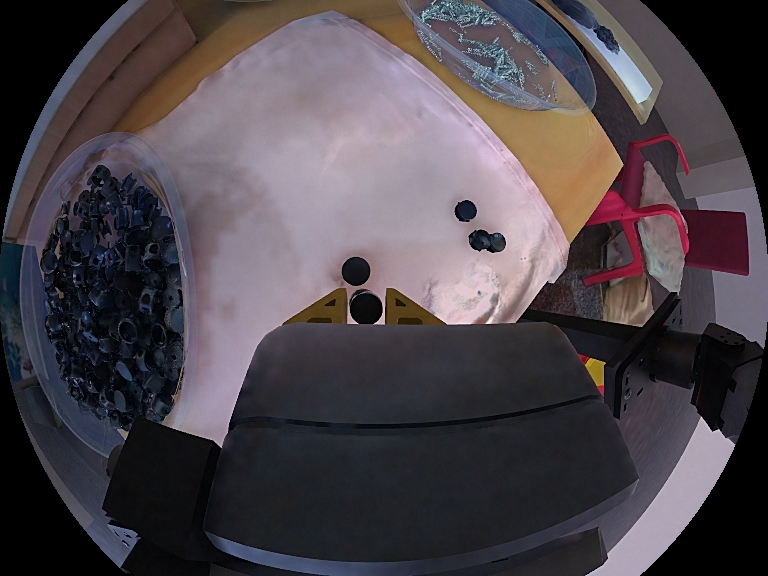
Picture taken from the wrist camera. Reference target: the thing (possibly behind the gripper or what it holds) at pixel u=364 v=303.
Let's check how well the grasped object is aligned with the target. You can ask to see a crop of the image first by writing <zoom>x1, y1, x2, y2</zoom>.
<zoom>320, 270, 420, 370</zoom>
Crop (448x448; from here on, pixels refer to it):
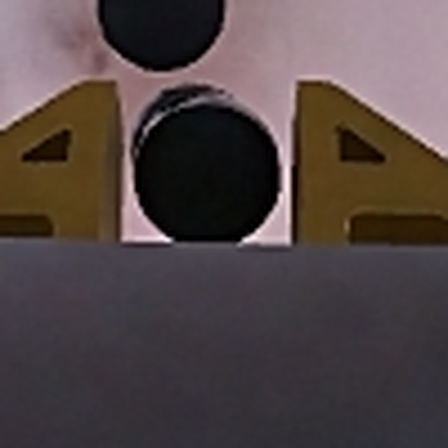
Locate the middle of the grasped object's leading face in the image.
(206,160)
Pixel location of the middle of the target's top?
(197,151)
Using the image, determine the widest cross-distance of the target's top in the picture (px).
131 px
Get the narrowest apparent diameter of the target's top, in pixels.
129 px
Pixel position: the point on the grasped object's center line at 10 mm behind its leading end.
(207,178)
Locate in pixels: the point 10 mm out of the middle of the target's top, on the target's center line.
(204,159)
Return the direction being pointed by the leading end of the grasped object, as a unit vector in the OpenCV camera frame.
[-0.08, -0.13, 0.99]
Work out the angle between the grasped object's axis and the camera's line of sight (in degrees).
11°
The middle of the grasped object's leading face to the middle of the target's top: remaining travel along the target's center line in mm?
Hard to tell when looking along the axis: roughly 5 to 20 mm. A side view would help.
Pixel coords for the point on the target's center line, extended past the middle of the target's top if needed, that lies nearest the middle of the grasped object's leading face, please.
(203,158)
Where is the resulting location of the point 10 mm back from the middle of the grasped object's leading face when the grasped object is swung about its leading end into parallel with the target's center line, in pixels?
(213,169)
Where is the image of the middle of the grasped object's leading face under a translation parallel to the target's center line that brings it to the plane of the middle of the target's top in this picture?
(200,153)
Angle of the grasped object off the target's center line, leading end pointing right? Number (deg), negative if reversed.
4
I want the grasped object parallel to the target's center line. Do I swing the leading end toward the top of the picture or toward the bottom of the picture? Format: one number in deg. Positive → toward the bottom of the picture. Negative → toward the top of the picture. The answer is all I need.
6
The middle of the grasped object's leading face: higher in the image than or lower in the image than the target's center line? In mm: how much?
0 mm
